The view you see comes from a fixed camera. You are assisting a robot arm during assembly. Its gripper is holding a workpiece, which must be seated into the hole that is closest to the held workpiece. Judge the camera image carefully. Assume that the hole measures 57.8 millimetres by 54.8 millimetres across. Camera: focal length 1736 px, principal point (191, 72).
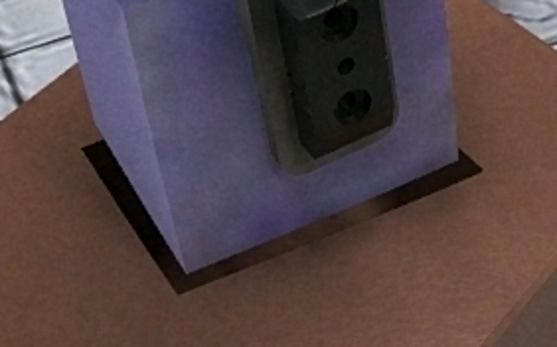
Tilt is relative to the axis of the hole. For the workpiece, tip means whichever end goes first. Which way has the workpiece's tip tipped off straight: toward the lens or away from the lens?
Away from the lens, by 7°.
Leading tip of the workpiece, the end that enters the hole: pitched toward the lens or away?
Away
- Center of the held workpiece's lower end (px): (264, 141)
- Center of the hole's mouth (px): (268, 160)
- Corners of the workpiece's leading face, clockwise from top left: (86, 123), (330, 26), (460, 160), (188, 275)
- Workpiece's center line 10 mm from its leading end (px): (256, 97)
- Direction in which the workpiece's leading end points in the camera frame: [0.17, 0.79, 0.58]
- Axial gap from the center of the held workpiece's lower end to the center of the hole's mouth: 4 mm
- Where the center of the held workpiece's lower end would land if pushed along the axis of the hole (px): (268, 160)
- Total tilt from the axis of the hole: 7°
